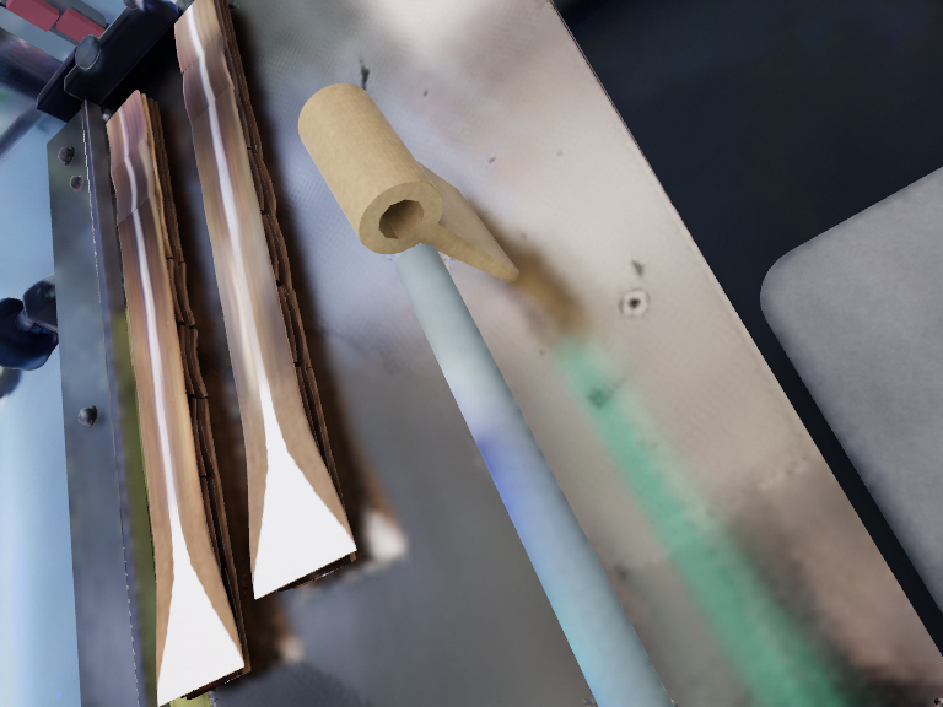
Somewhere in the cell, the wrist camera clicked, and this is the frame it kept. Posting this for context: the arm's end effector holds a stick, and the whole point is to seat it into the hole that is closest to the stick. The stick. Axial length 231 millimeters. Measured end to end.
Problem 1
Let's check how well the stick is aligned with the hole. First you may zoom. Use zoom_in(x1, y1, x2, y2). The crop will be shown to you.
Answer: zoom_in(280, 140, 530, 390)
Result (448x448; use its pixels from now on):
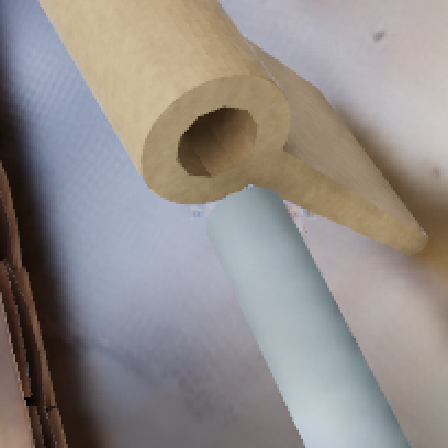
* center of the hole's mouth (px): [217, 142]
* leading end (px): [245, 217]
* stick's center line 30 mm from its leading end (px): [320, 368]
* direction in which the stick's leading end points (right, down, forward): [-0.39, -0.78, 0.49]
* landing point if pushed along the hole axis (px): [221, 178]
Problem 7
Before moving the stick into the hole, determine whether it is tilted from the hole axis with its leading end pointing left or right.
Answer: right
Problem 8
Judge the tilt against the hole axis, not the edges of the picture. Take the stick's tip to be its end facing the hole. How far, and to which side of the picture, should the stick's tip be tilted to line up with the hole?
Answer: 5° to the left
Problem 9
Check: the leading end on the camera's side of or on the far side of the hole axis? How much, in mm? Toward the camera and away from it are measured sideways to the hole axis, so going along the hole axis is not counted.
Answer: far side, 7.3 mm
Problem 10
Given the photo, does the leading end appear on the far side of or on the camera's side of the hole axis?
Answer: far side
